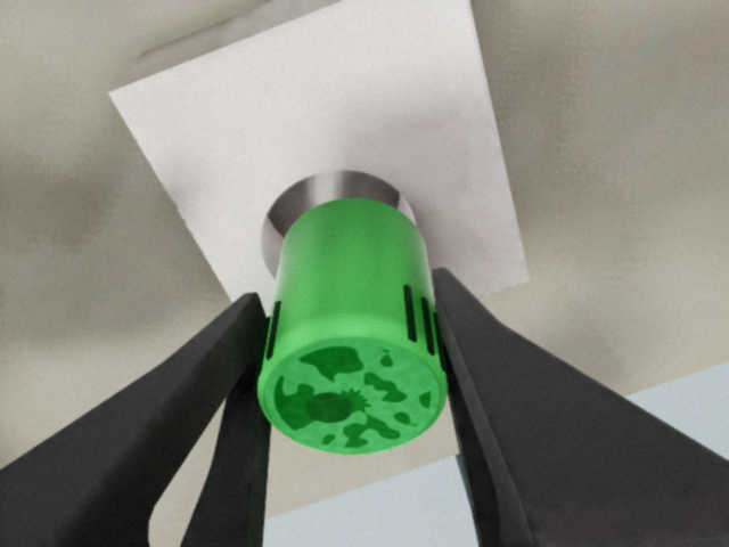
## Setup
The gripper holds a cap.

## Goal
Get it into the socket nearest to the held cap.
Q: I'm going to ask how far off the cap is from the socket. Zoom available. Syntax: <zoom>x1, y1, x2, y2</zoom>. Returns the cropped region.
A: <zoom>150, 80, 570, 500</zoom>
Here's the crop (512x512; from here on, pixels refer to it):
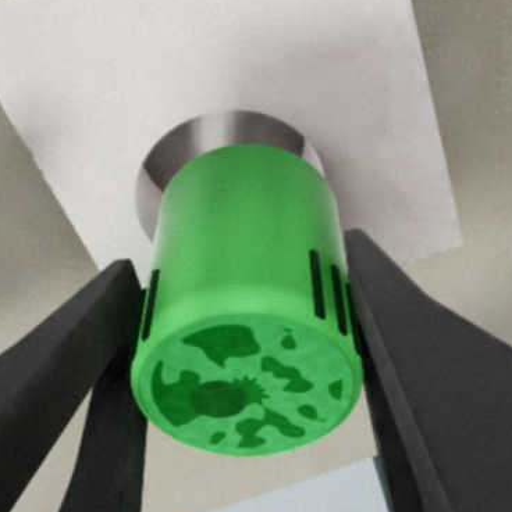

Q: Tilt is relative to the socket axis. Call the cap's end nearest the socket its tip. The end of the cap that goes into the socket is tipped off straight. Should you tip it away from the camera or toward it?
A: away

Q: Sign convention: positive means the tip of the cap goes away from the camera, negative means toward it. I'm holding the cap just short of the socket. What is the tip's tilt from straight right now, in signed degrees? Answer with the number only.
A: -4

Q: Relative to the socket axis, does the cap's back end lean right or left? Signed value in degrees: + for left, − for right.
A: 7

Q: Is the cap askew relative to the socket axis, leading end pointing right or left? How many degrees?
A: right, 7°

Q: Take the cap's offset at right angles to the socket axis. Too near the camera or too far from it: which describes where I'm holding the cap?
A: Too far from it.

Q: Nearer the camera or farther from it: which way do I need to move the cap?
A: Nearer the camera.

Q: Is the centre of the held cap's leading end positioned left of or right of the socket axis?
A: right

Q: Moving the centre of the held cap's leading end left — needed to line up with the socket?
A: yes

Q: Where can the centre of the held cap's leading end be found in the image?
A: [248, 219]

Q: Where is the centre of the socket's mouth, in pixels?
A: [231, 198]

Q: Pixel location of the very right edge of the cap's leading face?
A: [337, 210]

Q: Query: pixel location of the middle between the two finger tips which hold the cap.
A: [242, 272]

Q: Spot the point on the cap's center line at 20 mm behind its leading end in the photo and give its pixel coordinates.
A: [248, 283]

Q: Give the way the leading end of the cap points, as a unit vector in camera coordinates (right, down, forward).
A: [-0.01, -0.62, 0.79]

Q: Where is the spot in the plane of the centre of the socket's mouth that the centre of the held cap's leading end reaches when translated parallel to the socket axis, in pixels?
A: [246, 208]
